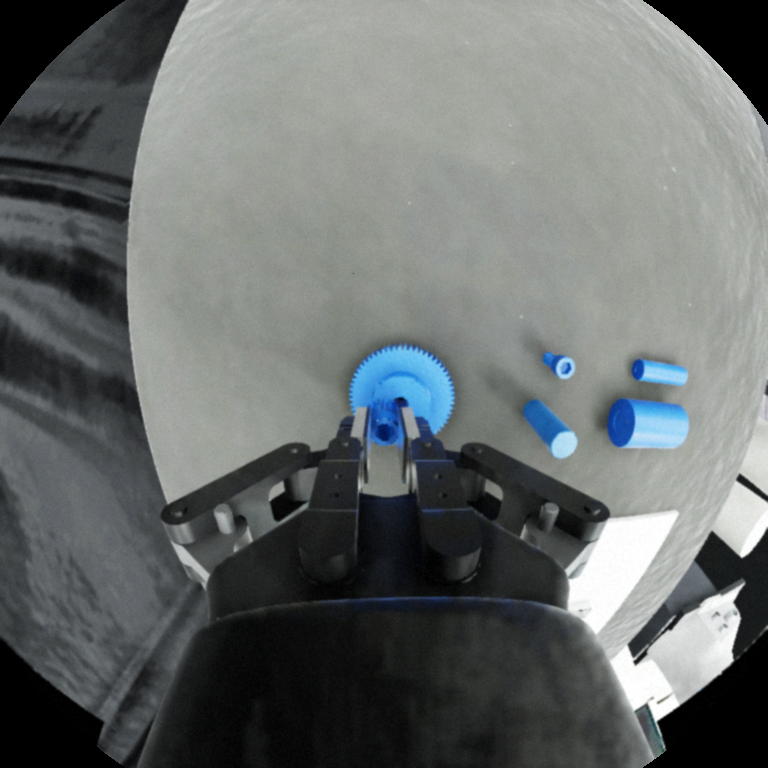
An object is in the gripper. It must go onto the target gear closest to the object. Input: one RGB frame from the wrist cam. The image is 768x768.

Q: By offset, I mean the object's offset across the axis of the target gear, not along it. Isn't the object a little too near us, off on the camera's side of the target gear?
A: No

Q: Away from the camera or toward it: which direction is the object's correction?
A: Toward the camera.

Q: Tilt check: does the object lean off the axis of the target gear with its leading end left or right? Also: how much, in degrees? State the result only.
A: 7° left

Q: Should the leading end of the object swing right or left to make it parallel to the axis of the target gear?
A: Right

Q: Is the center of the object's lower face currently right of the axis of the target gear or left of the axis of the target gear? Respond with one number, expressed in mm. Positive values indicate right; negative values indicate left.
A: -7.7

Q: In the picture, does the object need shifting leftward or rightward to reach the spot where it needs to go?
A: It needs shifting rightward.

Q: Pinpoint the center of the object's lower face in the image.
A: (383, 416)

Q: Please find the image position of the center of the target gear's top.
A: (400, 404)

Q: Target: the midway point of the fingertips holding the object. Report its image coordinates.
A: (384, 430)

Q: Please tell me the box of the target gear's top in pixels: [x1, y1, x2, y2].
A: [370, 376, 429, 432]

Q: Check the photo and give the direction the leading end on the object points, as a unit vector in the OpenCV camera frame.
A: [-0.03, -0.29, 0.96]

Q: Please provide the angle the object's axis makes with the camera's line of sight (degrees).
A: 23

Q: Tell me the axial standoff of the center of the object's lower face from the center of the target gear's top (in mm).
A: 2.6

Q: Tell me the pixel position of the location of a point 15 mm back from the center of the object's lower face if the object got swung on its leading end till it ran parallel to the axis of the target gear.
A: (380, 427)

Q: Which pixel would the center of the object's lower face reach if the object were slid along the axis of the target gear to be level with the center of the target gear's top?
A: (383, 414)
